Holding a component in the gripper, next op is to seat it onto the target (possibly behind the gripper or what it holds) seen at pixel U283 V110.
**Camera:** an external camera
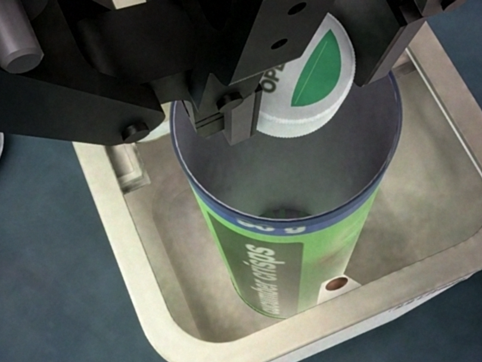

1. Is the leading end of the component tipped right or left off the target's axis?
left
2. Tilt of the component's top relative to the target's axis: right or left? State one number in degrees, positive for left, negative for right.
-7
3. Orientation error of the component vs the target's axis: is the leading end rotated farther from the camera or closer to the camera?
farther
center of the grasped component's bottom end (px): [286, 79]
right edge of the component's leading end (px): [345, 79]
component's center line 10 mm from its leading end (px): [290, 66]
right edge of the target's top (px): [403, 106]
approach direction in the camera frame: [0.12, 0.27, 0.95]
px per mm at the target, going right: 3.5
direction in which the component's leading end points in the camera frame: [0.01, 0.08, 1.00]
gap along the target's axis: 18 mm
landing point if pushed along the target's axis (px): [286, 111]
